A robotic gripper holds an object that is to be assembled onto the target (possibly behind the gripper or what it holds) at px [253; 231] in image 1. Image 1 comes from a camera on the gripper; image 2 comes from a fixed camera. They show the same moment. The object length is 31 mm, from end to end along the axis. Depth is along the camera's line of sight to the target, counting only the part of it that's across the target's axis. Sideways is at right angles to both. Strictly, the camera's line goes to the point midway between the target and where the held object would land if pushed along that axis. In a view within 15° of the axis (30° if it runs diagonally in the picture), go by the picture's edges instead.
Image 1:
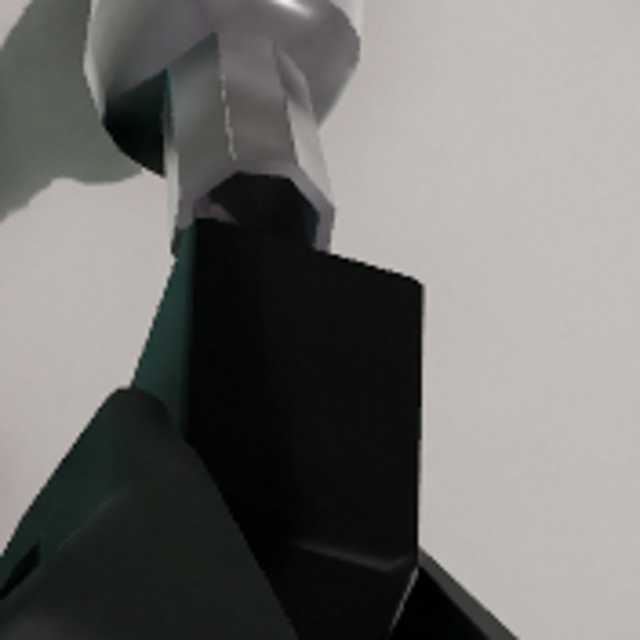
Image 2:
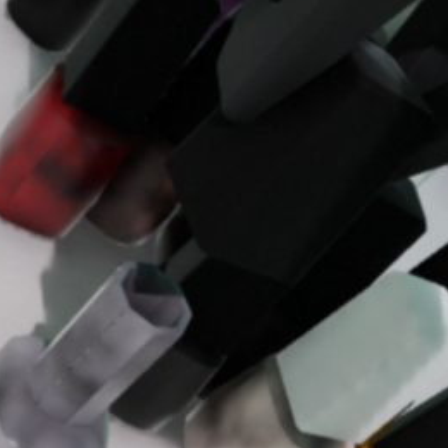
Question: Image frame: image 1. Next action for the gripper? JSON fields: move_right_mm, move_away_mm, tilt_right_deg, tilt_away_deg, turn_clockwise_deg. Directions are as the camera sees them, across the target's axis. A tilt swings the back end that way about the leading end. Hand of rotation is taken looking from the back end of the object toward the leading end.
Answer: {"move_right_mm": -0.2, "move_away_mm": 0.5, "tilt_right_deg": 6, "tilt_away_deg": -2, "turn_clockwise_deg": 0}

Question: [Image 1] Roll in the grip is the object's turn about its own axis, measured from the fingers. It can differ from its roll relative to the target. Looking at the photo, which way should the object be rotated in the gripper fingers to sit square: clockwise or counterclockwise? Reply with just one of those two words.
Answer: clockwise

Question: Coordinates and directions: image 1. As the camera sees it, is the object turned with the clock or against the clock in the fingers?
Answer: against
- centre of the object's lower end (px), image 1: (273, 348)
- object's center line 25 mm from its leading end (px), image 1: (265, 566)
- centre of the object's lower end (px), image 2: (229, 222)
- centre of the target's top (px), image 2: (153, 297)
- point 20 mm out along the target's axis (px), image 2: (228, 219)
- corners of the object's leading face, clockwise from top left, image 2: (161, 156), (254, 196), (297, 287), (200, 252)
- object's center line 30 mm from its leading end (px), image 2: (375, 71)
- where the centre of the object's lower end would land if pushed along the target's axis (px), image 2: (154, 300)
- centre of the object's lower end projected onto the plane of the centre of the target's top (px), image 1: (255, 226)
